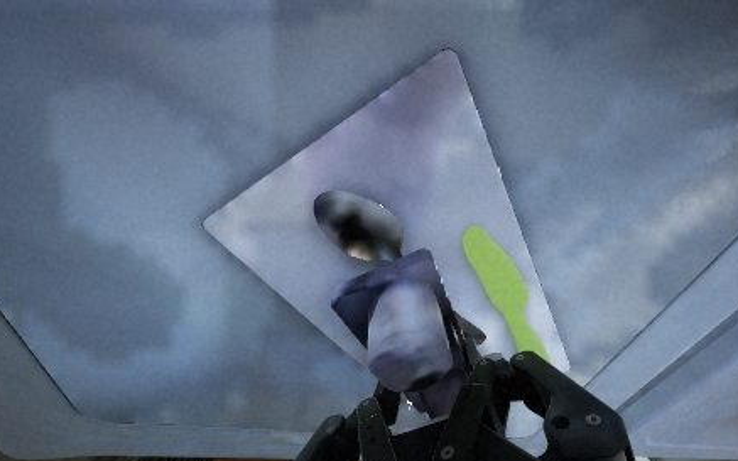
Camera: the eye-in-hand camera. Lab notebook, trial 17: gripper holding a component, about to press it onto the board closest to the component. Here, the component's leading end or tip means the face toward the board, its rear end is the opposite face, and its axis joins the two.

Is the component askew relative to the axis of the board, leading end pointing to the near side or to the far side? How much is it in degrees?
near side, 1°

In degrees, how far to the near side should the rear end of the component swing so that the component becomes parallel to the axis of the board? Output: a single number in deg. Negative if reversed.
1

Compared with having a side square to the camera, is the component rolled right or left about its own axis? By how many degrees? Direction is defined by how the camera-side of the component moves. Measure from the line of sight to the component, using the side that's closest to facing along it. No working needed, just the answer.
left, 14°

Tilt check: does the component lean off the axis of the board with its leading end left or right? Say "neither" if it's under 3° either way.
neither

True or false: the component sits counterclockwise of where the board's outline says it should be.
False.
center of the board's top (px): (436, 318)
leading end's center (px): (422, 343)
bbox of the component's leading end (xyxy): [327, 247, 484, 403]
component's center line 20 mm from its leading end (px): (426, 369)
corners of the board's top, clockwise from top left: (192, 226), (453, 42), (572, 369), (430, 423)
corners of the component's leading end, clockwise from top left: (327, 285), (428, 247), (484, 382), (418, 403)
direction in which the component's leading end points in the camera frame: [-0.12, -0.57, 0.81]
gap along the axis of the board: 0.0203 m
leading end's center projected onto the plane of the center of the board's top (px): (419, 322)
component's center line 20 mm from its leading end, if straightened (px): (425, 369)
